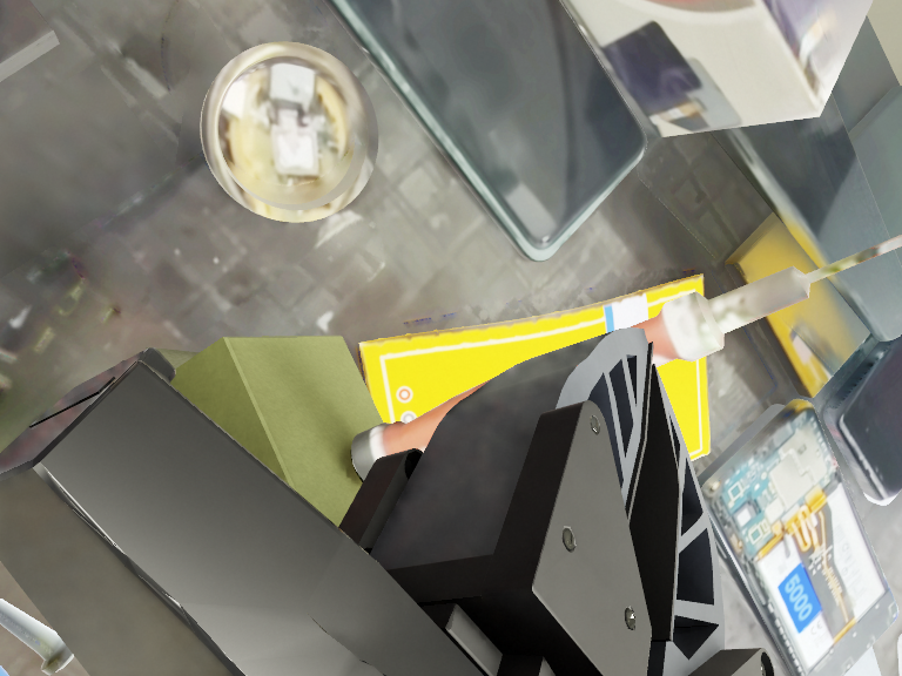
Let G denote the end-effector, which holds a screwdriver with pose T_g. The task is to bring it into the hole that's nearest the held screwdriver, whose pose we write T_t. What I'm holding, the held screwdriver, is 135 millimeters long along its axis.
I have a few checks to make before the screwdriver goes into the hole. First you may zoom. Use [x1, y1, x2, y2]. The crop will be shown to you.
[280, 360, 440, 520]
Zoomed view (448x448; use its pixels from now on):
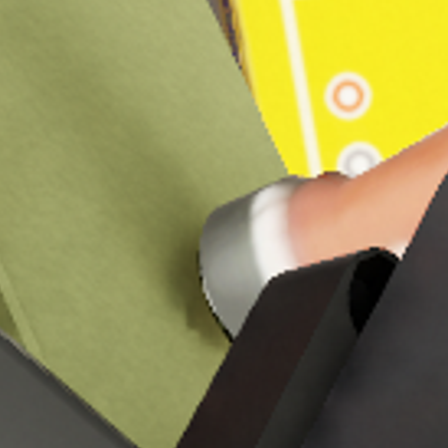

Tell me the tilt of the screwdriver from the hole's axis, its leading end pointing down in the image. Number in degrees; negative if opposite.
-6

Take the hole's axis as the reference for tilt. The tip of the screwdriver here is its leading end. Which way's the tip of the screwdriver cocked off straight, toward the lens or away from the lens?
Away

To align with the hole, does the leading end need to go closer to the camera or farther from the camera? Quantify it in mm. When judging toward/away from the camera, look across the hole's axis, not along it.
6 mm farther
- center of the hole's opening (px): (249, 296)
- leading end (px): (229, 287)
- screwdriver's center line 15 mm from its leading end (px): (353, 236)
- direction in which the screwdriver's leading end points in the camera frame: [-0.82, 0.39, 0.42]
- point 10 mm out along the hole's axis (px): (328, 253)
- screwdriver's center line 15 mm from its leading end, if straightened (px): (352, 219)
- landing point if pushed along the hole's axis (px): (212, 296)
